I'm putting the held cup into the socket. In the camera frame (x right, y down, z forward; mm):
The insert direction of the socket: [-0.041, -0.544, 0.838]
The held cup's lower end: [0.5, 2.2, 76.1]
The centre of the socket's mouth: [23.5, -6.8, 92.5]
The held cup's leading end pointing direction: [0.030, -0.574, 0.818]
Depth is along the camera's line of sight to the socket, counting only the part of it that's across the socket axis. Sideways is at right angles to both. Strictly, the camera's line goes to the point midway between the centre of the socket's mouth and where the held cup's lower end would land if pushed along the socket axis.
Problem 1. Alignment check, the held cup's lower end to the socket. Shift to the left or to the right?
right
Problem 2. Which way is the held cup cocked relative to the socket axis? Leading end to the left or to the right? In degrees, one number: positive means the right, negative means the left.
4
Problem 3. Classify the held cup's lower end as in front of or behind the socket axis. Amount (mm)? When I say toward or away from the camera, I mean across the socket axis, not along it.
9.0 mm in front
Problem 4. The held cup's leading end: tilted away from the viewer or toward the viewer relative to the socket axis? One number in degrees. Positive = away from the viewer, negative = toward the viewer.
-1
